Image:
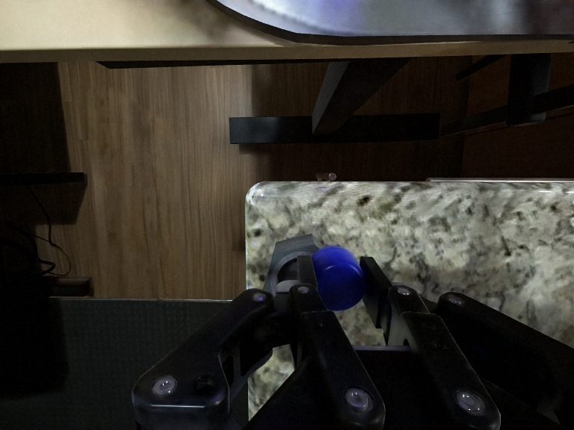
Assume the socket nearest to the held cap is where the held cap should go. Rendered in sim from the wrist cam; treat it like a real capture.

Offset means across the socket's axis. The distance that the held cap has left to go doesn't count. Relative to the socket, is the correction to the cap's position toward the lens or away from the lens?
Away from the lens

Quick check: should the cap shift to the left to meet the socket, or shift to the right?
It should shift to the left.

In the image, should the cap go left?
Yes

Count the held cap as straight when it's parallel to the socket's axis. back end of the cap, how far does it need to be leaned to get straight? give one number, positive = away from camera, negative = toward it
-7.0°

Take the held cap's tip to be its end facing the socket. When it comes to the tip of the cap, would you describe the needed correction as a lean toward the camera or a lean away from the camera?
Away
